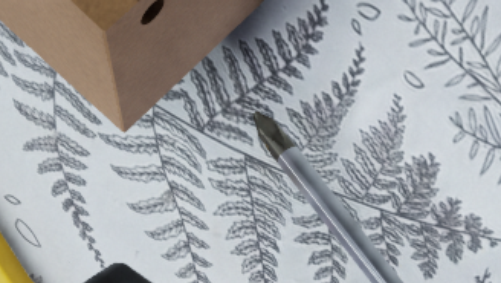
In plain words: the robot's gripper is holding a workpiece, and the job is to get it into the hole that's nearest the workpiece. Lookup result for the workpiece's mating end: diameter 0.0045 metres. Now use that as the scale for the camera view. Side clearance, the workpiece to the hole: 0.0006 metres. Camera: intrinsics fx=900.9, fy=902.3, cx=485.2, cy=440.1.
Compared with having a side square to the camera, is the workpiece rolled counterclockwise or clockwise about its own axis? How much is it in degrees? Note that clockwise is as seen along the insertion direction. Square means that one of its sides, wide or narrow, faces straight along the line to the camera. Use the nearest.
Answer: Can't tell exactly from this view: probably between 36.0° clockwise and 7.0° clockwise. A closer look or another angle would help.
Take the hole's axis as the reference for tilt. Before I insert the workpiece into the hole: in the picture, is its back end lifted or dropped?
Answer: Dropped
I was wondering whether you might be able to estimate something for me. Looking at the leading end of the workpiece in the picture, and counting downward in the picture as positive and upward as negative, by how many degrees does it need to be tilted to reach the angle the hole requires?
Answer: +7.8°
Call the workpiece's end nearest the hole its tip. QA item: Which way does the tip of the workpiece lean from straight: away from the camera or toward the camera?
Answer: The tip leans 17.4° away from the camera.
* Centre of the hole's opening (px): (152, 11)
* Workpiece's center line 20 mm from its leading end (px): (322, 199)
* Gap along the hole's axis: 23.1 mm
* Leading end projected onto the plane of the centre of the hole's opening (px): (151, 14)
